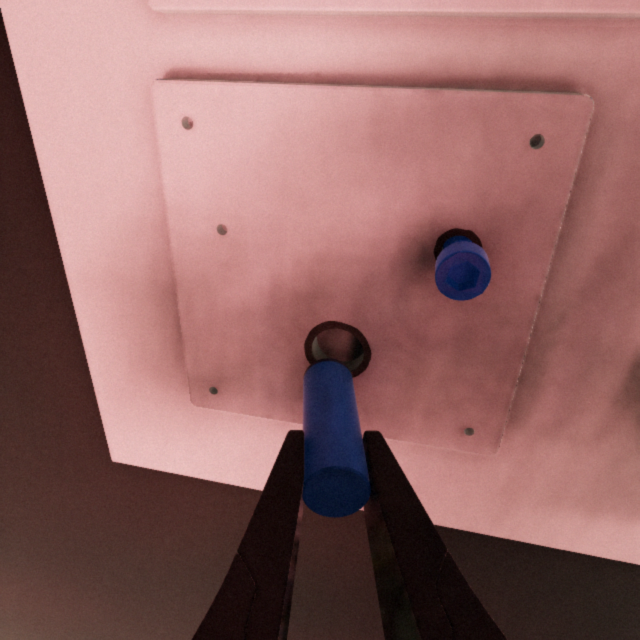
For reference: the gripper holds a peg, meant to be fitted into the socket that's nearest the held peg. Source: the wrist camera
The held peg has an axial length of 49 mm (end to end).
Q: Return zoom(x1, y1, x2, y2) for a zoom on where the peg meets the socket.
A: zoom(160, 280, 440, 560)
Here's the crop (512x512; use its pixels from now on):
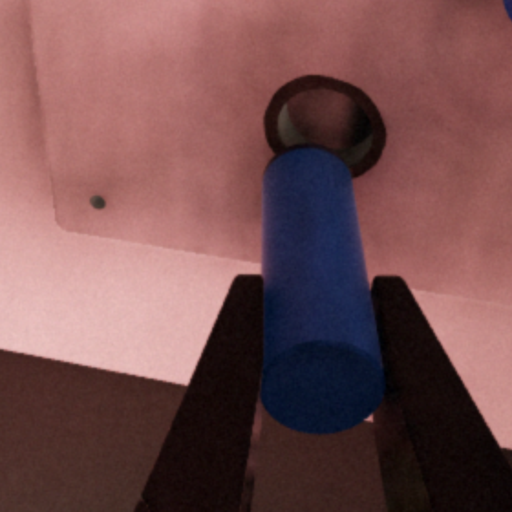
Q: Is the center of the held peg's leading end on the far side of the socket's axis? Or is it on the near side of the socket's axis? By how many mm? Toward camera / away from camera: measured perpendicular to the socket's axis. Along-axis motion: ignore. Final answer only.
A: 9.0 mm to the far side
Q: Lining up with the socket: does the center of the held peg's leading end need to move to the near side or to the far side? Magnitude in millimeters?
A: 9.0 mm to the near side
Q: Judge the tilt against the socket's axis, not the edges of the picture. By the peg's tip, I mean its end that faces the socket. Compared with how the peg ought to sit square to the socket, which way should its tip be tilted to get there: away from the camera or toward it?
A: Toward it
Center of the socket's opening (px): (324, 131)
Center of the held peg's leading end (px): (306, 180)
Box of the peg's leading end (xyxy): [262, 141, 351, 217]
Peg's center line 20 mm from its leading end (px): (311, 248)
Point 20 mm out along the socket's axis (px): (301, 197)
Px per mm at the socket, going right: 5.7
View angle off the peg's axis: 32 degrees
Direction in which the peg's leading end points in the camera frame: [-0.02, -0.42, 0.91]
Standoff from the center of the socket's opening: 3.1 mm
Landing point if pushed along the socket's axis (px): (310, 170)
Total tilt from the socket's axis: 14 degrees
